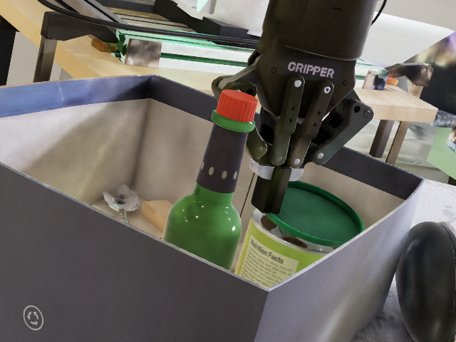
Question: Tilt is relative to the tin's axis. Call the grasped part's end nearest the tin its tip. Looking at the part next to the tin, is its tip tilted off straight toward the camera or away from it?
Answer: Its tip is tilted off away from the camera.
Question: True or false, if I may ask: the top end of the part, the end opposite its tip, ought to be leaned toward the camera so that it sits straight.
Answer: False
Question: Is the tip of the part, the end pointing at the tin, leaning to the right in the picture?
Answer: No
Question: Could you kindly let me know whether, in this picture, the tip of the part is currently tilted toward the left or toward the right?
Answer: The tip is tilted toward the left.
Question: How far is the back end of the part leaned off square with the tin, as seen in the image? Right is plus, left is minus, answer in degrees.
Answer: 6°
